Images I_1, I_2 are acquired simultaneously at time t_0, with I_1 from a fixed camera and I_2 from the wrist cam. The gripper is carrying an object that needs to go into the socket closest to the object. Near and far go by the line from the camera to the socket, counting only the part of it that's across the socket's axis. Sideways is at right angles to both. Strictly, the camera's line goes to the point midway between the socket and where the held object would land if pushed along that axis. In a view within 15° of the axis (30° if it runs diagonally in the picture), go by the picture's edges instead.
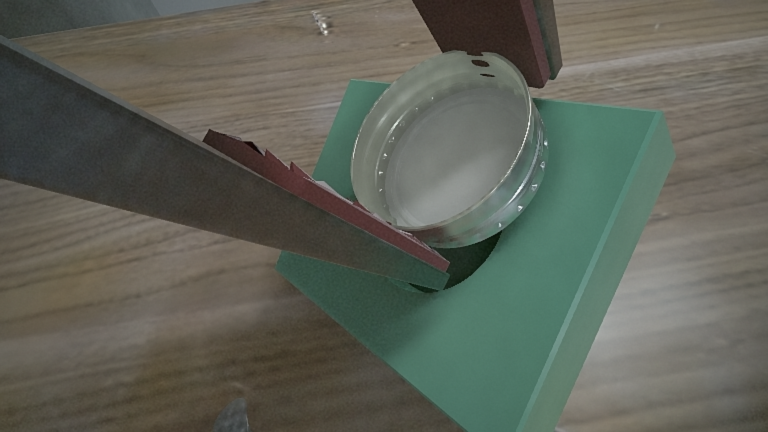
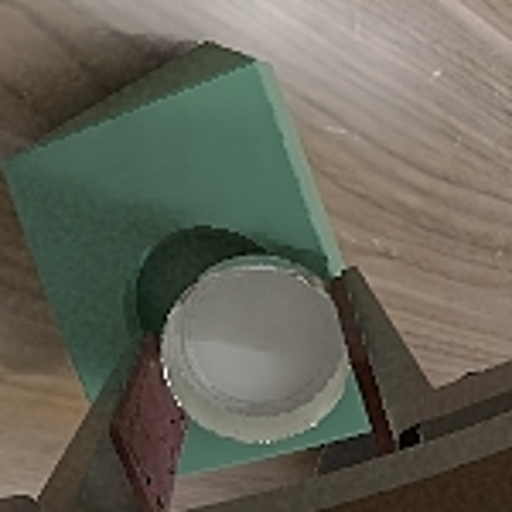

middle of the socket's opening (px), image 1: (427,207)
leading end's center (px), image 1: (458,165)
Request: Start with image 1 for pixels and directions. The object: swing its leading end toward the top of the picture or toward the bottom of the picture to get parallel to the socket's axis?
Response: up
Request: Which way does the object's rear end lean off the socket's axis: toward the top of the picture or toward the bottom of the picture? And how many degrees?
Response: 8° up
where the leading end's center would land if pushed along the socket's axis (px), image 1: (469,173)
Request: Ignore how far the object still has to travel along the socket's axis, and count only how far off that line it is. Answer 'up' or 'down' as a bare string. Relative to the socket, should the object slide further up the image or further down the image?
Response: down
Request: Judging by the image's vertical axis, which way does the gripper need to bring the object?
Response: Down
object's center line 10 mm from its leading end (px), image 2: (256,352)
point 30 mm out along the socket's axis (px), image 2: (168,357)
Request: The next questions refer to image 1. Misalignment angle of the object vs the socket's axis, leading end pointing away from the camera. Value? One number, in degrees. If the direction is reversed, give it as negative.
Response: 0
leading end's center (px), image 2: (258,337)
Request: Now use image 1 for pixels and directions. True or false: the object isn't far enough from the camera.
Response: True
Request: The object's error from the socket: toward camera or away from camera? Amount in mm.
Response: Toward camera, 6.0 mm.
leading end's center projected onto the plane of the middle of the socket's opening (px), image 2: (262,331)
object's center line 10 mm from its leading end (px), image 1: (436,143)
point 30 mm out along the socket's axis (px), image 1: (336,167)
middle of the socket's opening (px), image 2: (207,314)
